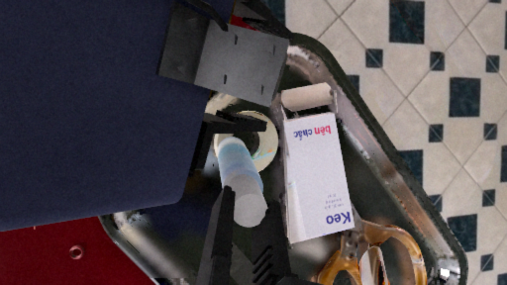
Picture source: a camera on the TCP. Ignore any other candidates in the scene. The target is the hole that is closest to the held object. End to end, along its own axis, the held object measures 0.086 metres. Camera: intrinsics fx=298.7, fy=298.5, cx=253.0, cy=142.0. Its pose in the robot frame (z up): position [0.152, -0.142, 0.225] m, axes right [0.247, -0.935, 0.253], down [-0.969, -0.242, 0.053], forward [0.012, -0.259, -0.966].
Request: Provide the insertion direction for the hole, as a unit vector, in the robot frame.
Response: [0.00, 0.00, -1.00]
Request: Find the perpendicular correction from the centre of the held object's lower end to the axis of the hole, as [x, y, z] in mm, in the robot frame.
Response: [8.7, -11.9, 0.0]
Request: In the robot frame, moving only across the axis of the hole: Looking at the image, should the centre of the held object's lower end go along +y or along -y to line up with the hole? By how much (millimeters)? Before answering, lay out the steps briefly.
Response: Move right ≈ 13.8 mm, along [0.26, -0.97, 0.00]
Move toward the bottom of the picture ≈ -5.4 mm, along [-0.97, -0.26, 0.00]
y: 13.8 × -0.97 + -5.4 × -0.26 = -12.0 mm
Answer: 12.0 mm -y
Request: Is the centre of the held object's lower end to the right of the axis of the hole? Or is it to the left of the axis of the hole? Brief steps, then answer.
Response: Leading end at [231, 151], hole at [248, 142]
Gap along the axis ≈ 6.6 mm
Pushed straight in, it lands at [230, 150]
Its miss has a component of 18.1 px left
Scale that way ≈ 1.31 px/mm
Offset = 18.1 / 1.31 = 13.8 mm
Answer: Left
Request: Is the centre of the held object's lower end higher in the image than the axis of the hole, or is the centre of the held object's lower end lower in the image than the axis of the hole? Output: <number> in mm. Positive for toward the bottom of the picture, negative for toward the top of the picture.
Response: 5.4
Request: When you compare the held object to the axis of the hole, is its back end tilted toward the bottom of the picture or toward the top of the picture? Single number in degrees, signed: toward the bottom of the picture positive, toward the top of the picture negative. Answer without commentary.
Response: 13
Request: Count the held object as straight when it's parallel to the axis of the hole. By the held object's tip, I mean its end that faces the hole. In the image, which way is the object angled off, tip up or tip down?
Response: Tip up
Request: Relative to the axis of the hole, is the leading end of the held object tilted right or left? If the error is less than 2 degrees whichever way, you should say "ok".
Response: Right
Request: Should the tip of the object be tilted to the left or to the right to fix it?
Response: The tip should be tilted to the left.
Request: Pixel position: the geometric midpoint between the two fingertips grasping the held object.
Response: [245, 205]
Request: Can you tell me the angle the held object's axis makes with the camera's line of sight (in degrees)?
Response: 19
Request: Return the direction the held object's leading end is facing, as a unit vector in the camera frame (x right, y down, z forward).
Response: [-0.16, -0.28, 0.94]
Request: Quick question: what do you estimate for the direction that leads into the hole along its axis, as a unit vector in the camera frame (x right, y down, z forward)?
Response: [-0.25, -0.05, 0.97]
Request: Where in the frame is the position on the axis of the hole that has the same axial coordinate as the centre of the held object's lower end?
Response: [250, 143]
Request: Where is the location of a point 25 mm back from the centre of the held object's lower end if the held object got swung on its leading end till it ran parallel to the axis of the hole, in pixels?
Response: [239, 154]
